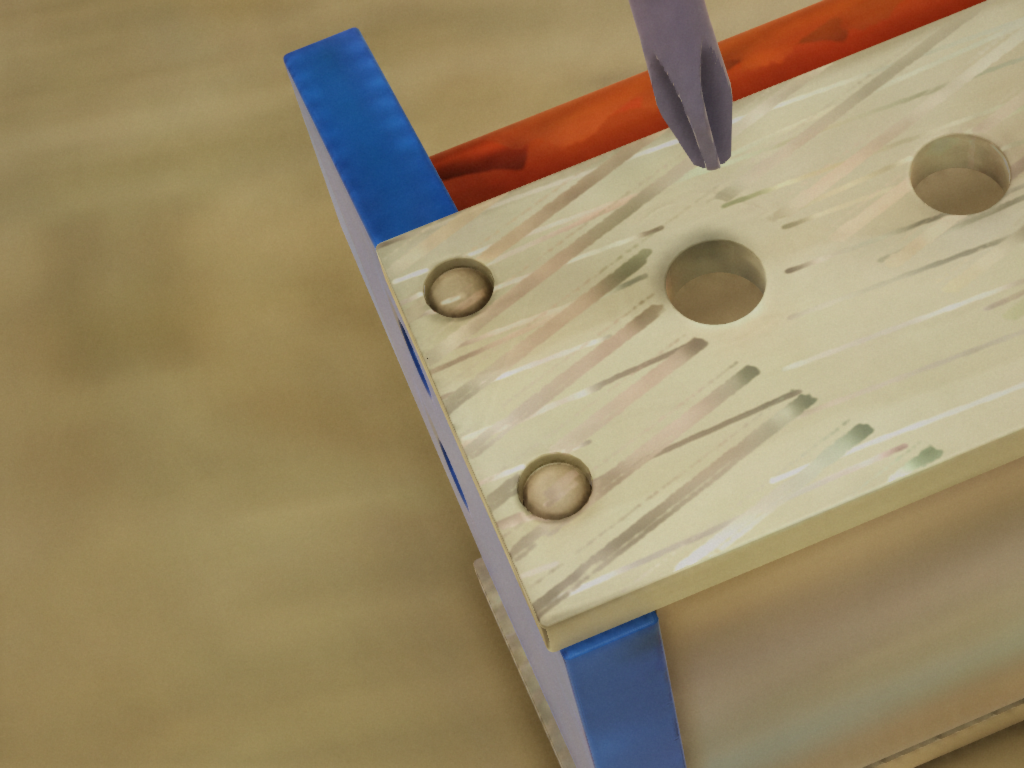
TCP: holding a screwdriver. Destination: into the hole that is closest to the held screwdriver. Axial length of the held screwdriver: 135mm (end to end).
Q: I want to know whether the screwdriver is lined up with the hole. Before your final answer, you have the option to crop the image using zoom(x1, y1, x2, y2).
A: zoom(554, 0, 1024, 470)
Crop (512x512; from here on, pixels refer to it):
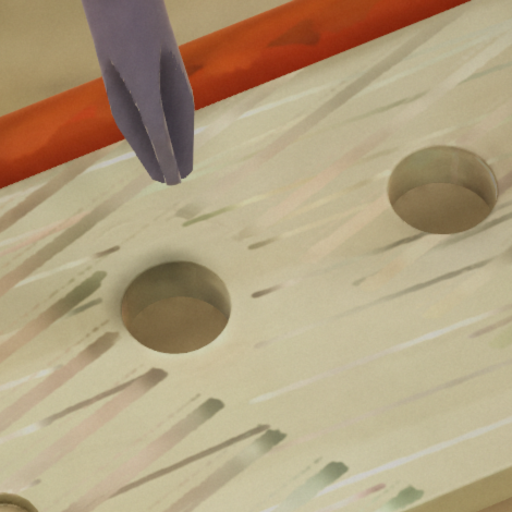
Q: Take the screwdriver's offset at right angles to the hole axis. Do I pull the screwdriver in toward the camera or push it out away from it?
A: Pull it in toward the camera, 2 mm.
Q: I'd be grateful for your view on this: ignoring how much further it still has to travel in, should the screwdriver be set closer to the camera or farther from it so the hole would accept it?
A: closer
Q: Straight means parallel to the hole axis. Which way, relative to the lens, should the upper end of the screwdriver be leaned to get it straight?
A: Toward the lens
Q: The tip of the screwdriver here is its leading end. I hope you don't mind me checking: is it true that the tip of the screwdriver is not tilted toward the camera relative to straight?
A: No
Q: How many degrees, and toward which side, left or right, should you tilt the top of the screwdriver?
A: 8 degrees, right
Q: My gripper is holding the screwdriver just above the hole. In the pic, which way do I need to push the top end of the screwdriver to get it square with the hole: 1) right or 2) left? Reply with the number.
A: 1
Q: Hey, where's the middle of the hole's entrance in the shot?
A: (176, 306)
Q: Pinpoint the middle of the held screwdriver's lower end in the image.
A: (173, 176)
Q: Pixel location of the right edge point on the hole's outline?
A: (230, 300)
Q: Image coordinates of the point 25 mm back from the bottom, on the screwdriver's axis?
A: (129, 23)
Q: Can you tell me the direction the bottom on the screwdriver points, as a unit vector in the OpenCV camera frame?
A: [0.27, 0.67, 0.69]
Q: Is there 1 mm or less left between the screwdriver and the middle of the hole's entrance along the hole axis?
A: No
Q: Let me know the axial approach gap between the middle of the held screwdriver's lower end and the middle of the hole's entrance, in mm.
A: 27 mm
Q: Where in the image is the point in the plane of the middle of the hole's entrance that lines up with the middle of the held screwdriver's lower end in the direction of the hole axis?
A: (185, 291)
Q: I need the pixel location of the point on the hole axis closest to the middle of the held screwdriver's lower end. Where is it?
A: (163, 191)
